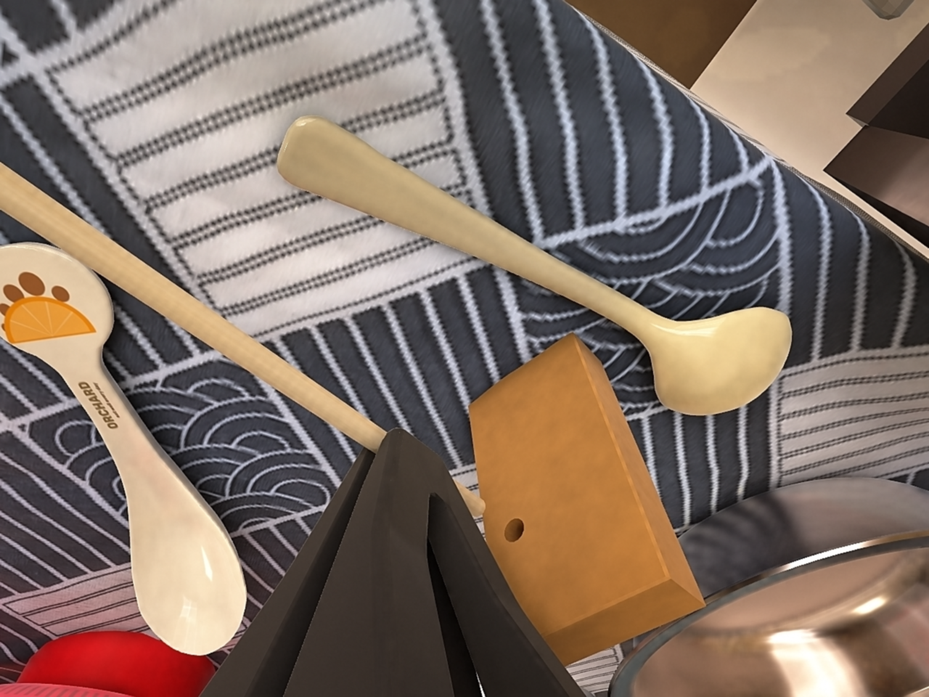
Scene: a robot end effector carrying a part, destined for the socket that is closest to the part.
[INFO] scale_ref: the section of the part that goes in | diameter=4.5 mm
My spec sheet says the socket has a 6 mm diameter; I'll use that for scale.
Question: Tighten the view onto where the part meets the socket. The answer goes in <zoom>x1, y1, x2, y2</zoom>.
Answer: <zoom>430, 470, 540, 580</zoom>
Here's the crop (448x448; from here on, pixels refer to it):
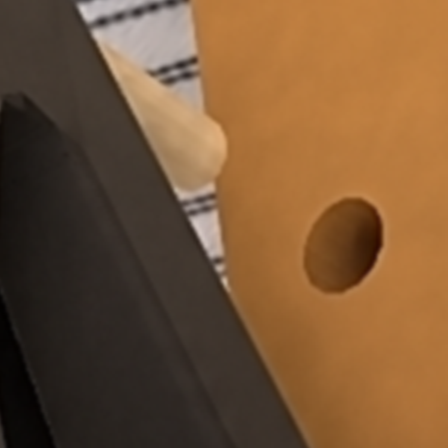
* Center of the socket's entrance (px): x=342, y=245
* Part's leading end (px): x=200, y=159
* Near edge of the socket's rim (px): x=374, y=265
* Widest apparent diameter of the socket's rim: 101 px
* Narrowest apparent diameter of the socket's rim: 72 px
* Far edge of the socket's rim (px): x=312, y=225
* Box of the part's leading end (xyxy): [169, 122, 232, 196]
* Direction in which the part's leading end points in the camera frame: [0.59, 0.56, 0.58]
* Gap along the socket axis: 14.8 mm
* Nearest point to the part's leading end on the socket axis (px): x=186, y=141
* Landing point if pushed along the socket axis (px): x=358, y=263

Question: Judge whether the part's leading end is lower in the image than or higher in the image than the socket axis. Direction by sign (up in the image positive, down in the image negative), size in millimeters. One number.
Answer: -0.4

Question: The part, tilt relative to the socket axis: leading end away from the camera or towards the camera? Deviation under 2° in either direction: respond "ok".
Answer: Away

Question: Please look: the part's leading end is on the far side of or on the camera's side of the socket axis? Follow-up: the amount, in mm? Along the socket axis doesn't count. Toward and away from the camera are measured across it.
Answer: Camera's side, 1.8 mm

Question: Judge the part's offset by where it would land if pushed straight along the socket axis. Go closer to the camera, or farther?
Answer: Farther.
